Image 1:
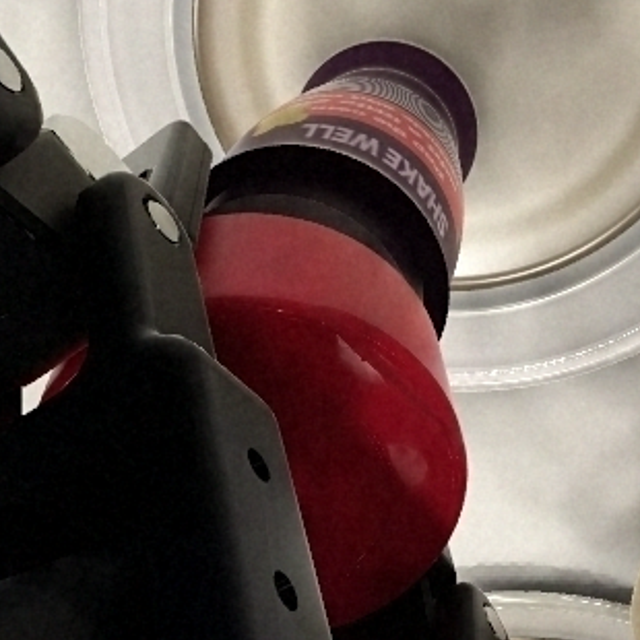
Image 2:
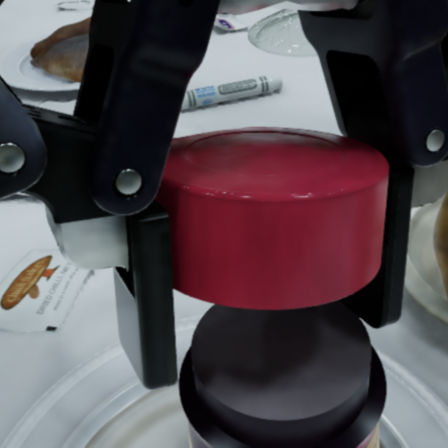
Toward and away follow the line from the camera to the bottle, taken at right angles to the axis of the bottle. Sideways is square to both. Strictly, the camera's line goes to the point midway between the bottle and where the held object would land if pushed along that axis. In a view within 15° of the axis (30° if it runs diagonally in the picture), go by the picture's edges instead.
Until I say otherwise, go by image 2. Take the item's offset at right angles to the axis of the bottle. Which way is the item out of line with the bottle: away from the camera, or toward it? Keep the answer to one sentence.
It is out of line away from the camera.

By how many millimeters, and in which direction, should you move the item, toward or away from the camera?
3.0 mm toward the camera

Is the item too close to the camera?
No.

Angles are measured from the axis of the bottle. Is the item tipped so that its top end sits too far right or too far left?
right

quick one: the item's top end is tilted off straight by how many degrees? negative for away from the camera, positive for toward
-14°

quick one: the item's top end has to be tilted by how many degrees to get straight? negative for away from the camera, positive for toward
+14°

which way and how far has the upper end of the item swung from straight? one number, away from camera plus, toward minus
+14°

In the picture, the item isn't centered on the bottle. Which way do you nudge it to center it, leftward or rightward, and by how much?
Rightward, 3.1 mm

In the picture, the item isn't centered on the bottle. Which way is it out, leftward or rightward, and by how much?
Leftward, 3.1 mm
